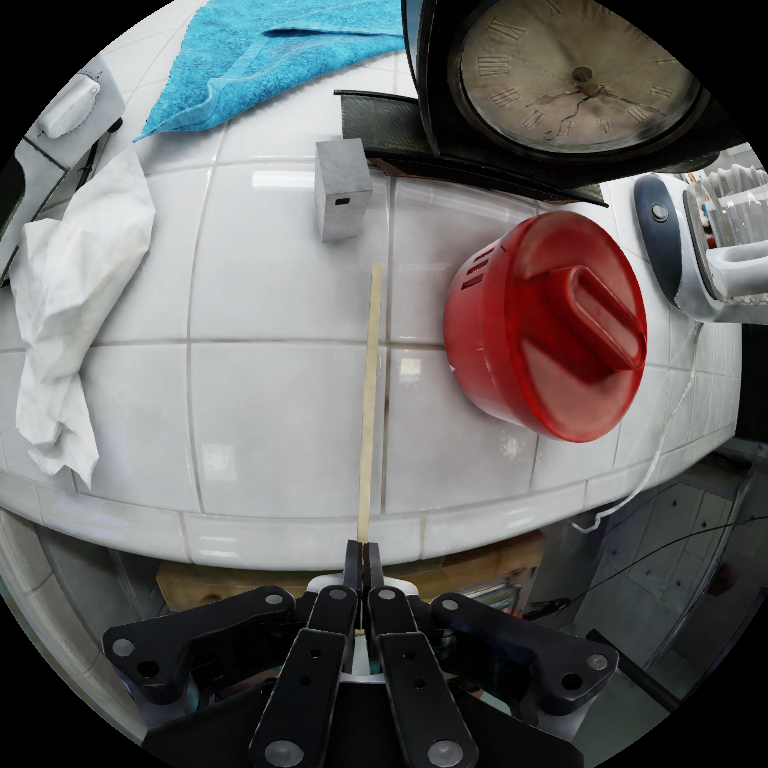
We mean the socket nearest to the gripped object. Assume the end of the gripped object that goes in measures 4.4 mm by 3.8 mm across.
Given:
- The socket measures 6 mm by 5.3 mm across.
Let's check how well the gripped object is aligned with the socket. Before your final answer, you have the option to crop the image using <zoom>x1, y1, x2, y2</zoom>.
<zoom>260, 170, 440, 350</zoom>
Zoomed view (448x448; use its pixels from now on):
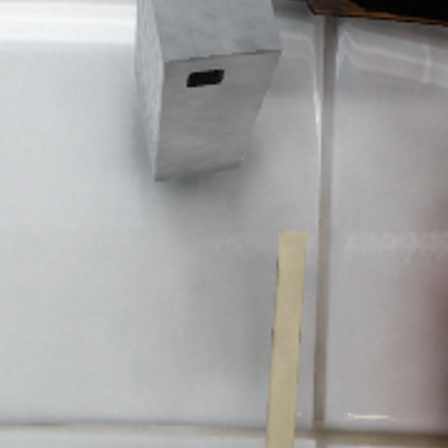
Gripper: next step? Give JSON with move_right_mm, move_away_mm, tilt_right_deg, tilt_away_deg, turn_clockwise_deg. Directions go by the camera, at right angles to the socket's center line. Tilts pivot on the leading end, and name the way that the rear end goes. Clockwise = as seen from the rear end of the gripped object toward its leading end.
{"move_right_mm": -8.6, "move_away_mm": -7.0, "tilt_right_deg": 15, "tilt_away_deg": 7, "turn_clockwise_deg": 11}
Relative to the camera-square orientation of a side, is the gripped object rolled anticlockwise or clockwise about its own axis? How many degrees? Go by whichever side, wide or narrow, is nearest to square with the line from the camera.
Hard to tell from this view: probably between 20.0° clockwise and 24.0° anticlockwise. I'd look again from closer, or from another side.
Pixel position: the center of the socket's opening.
(205, 78)
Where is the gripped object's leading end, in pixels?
(293, 234)
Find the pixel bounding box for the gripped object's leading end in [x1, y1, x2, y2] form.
[279, 229, 306, 239]
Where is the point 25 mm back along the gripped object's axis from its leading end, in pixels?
(283, 381)
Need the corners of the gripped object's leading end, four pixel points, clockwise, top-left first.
(279, 229), (306, 231), (306, 239), (279, 238)
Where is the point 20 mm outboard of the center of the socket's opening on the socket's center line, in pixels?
(227, 185)
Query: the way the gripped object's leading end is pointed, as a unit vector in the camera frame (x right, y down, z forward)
[0.06, -1.00, -0.02]
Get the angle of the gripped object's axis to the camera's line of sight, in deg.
68.7°
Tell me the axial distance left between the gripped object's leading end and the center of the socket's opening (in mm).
28.6 mm
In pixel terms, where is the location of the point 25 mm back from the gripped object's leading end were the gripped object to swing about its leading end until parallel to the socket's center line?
(324, 380)
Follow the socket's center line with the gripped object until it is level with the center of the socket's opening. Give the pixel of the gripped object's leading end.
(259, 85)
